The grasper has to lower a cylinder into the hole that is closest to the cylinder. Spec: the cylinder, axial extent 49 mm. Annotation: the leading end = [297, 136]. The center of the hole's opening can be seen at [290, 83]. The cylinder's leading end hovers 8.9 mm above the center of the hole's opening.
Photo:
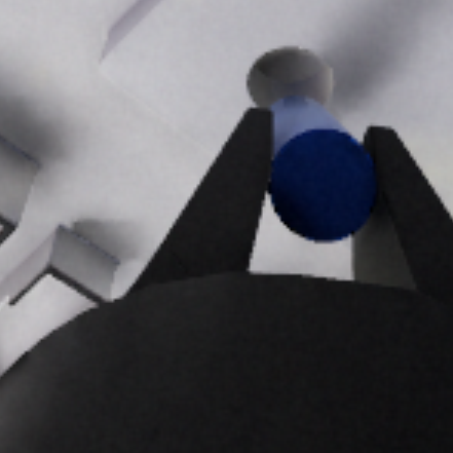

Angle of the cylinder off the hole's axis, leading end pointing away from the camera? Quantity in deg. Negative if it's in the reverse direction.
28.8
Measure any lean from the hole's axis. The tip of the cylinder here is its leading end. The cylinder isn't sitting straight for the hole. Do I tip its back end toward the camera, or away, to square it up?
Away
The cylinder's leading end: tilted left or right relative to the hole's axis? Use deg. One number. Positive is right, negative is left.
-4.2
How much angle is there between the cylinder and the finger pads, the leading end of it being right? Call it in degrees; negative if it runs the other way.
1.1
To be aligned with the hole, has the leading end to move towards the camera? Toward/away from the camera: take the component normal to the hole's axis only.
yes
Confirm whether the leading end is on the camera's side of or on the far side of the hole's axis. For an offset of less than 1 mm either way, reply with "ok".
far side
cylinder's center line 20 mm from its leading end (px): [306, 152]
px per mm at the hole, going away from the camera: 4.2
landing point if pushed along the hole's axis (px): [296, 110]
